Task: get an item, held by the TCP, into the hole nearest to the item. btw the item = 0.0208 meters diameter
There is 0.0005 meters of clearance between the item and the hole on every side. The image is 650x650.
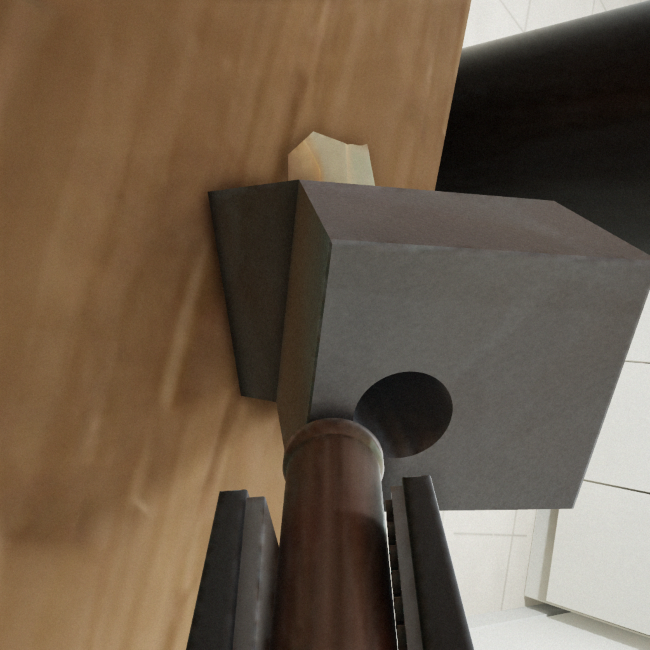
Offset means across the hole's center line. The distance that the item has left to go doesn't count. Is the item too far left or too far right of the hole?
left
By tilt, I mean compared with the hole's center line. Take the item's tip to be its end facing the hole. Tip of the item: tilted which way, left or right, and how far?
9.6° to the right
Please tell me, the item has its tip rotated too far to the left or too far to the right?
Too far to the right.
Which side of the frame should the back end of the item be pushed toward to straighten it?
Right
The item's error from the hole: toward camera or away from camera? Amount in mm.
Away from camera, 1.3 mm.
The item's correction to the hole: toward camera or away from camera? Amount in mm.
Toward camera, 1.3 mm.
